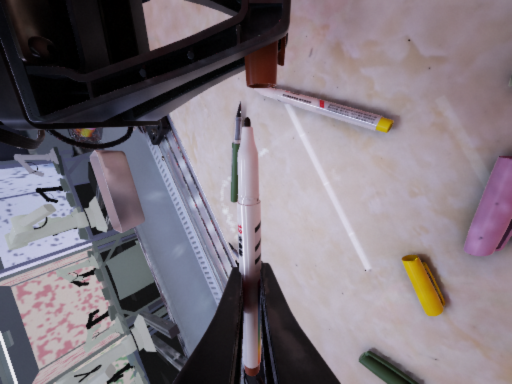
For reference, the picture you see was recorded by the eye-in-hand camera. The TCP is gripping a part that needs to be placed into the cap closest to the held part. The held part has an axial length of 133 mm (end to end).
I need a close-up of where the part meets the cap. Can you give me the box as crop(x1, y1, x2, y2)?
crop(180, 50, 310, 180)
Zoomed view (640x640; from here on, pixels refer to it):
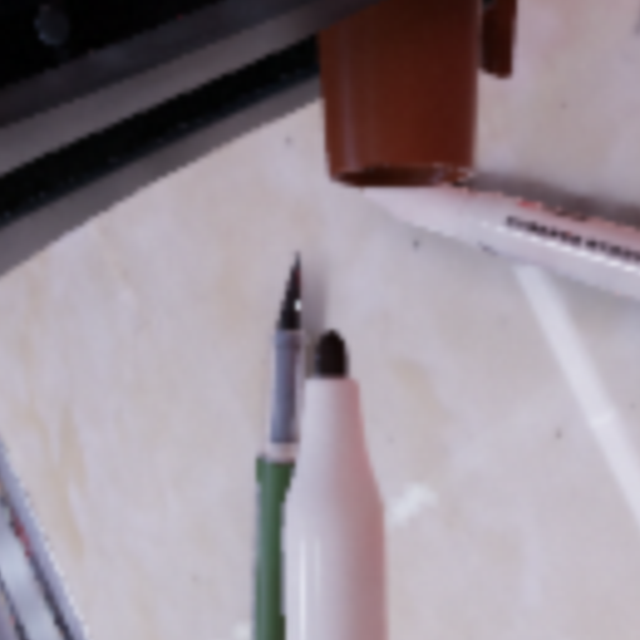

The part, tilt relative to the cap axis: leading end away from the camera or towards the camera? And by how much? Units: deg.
away, 2 degrees

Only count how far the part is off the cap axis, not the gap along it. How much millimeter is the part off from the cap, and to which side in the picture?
5.4 mm to the left

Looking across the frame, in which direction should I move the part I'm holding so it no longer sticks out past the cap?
To the right.
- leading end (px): (331, 330)
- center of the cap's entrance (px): (401, 177)
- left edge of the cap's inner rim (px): (336, 179)
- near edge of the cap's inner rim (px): (403, 166)
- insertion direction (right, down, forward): [-0.02, -0.94, -0.33]
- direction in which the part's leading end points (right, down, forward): [-0.01, -0.95, -0.30]
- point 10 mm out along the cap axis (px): (402, 324)
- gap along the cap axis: 10.3 mm
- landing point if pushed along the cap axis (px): (325, 175)
